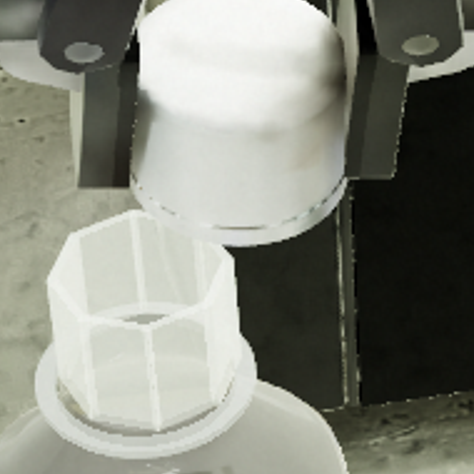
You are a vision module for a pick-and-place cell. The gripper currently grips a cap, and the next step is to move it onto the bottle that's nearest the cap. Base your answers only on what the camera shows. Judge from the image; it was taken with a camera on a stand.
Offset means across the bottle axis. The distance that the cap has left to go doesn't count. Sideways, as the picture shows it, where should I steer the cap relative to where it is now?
Further left
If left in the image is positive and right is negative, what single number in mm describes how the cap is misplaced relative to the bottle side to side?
-15 mm
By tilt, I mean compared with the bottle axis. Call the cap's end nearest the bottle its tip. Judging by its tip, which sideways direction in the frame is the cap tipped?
Left
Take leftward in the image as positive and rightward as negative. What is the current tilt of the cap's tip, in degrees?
3°
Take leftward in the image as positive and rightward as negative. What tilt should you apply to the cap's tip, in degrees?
-3°
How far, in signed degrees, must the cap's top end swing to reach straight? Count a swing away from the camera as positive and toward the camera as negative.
+3°
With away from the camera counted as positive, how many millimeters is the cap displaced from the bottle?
9 mm
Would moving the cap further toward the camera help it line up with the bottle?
Yes
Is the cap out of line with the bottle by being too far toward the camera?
No
